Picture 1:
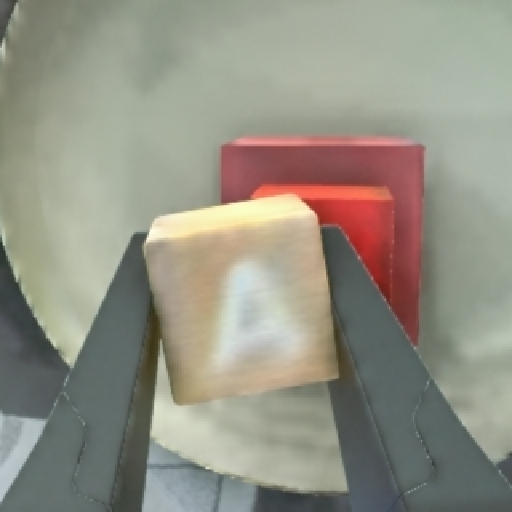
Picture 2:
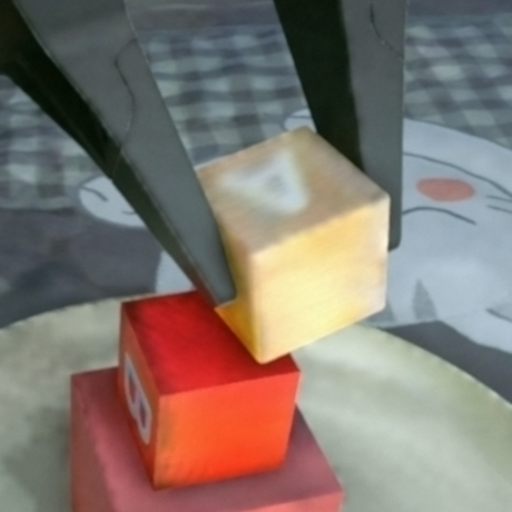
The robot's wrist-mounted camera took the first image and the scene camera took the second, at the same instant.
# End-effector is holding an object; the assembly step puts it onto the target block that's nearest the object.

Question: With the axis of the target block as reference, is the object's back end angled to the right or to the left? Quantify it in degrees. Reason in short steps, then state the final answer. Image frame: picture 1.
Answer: Leading end at (236, 274)
20 mm back along its center line: (241, 298)
If it were straight, that would be at (222, 299)
The difference has a component of 18.7 px to the right
At about 5.59 px/mm, that's 18.7 / 5.59 = 3.3 mm
Its back end leans asin(3.3 / 20) = 9° that way, so its leading end points to the left
Answer: 9° right

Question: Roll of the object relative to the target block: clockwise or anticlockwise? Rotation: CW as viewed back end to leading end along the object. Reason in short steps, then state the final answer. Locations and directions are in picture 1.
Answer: Across its leading end, its midline runs from (166, 286) to (307, 261)
Matched to the target block, that would run from (165, 275) to (308, 273)
So it's rolled about 9° anticlockwise
Answer: anticlockwise

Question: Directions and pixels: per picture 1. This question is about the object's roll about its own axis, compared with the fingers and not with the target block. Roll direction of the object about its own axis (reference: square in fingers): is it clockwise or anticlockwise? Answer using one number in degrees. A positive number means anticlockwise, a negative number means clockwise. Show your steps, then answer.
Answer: Across its leading end, its midline runs from (166, 286) to (307, 261)
Square in the fingers, that would run from (165, 276) to (308, 271)
So it's rolled about 8° anticlockwise
Answer: 8

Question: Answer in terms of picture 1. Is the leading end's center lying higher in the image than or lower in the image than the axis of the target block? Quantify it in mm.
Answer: 0.1 mm higher
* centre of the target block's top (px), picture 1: (319, 269)
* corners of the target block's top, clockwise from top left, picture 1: (247, 197), (394, 199), (390, 341), (248, 336)
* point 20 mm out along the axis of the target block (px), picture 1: (317, 292)
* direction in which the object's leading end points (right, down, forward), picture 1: [-0.03, -0.15, 0.99]
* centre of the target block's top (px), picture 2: (207, 335)
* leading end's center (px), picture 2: (286, 296)
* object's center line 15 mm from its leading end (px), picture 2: (283, 241)
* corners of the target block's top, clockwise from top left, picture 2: (119, 301), (250, 280), (302, 371), (159, 397)
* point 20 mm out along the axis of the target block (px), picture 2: (215, 259)
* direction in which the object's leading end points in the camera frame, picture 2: [0.17, 0.69, 0.70]
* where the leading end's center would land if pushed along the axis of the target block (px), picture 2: (282, 323)
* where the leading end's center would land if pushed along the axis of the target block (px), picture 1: (241, 266)

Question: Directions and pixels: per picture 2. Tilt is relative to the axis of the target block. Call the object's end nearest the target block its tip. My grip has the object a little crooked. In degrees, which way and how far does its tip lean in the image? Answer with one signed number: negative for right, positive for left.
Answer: -9°

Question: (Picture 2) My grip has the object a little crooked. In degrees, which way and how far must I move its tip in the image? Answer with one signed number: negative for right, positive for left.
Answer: 9°

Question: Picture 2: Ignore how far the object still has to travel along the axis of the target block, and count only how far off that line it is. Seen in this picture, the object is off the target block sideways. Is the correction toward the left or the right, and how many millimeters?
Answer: Toward the left, 15.0 mm

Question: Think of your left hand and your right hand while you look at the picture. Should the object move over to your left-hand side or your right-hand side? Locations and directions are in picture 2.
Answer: It should move over to the left-hand side.

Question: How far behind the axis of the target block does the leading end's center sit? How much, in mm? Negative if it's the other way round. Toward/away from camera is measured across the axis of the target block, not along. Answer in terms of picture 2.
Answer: 6.7

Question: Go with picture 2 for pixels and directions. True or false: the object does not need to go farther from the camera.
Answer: True
